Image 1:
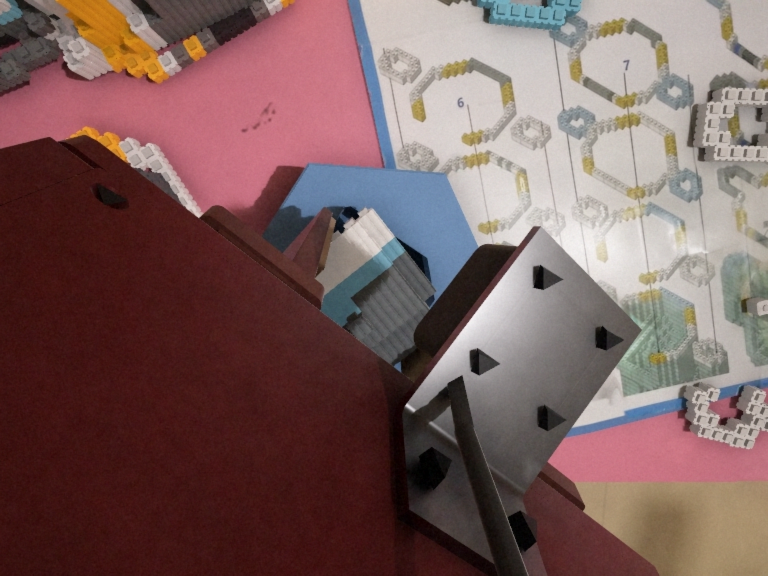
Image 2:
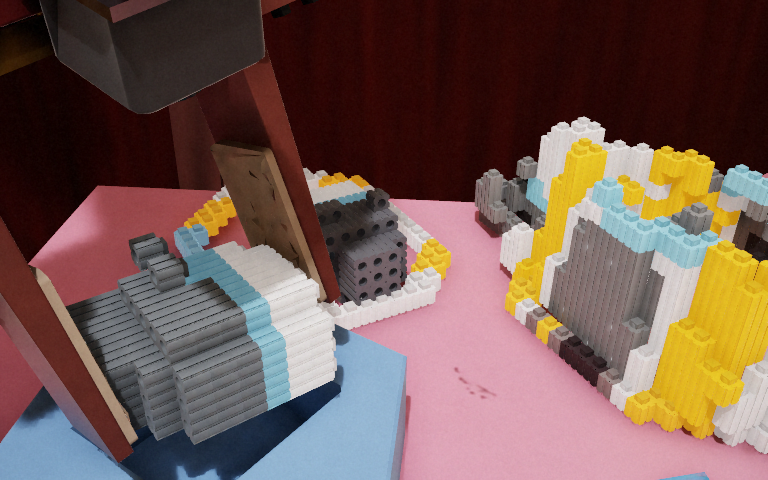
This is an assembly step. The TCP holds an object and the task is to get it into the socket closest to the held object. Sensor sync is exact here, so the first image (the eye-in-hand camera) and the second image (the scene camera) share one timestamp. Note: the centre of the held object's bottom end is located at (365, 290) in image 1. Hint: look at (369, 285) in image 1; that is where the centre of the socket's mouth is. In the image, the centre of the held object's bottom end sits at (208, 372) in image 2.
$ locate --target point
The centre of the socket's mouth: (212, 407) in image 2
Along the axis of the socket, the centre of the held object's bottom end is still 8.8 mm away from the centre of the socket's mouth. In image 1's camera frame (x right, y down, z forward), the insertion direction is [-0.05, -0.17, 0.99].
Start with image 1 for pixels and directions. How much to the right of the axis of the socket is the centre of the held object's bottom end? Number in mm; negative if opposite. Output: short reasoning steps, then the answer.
Leading end at (365, 290), socket at (369, 285)
Gap along the axis ≈ 8.8 mm
Pushed straight in, it lands at (364, 286)
Its miss has a component of 4.8 px to the left
Scale that way ≈ 2.64 px/mm
Offset = 4.8 / 2.64 = 1.8 mm
Final answer: -1.8
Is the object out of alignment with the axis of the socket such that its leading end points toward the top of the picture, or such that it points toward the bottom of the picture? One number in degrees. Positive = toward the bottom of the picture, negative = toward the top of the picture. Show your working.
Leading end at (365, 290)
20 mm back along its center line: (366, 302)
If it were straight, that would be at (365, 301)
The difference has a component of 1.3 px toward the bottom of the picture
At about 3.07 px/mm, that's 1.3 / 3.07 = 0.4 mm
Its back end leans asin(0.4 / 20) = 1° that way, so its leading end points toward the top of the picture
Final answer: -1
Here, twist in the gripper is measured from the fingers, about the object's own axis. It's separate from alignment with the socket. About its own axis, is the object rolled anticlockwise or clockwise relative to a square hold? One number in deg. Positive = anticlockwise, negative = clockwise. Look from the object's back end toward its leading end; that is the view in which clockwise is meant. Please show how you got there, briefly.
Across its leading end, its midline runs from (321, 324) to (408, 256)
Square in the fingers, that would run from (329, 331) to (401, 248)
So it's rolled about 11° clockwise
Final answer: -11
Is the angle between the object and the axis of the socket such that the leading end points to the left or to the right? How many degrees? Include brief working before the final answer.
Leading end at (365, 290)
20 mm back along its center line: (366, 302)
If it were straight, that would be at (365, 301)
The difference has a component of 0.8 px to the right
At about 3.13 px/mm, that's 0.8 / 3.13 = 0.3 mm
Its back end leans asin(0.3 / 20) = 1° that way, so its leading end points to the left
Final answer: 1° left
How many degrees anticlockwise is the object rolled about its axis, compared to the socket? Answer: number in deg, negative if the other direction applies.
-18
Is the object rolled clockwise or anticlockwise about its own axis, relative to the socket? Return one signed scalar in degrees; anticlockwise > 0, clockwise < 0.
-18
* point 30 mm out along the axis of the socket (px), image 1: (371, 300)
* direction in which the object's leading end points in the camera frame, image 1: [-0.06, -0.19, 0.98]
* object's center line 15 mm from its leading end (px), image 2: (199, 319)
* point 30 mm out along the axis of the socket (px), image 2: (198, 300)
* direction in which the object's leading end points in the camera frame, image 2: [0.02, 0.86, 0.50]
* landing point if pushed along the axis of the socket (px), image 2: (212, 402)
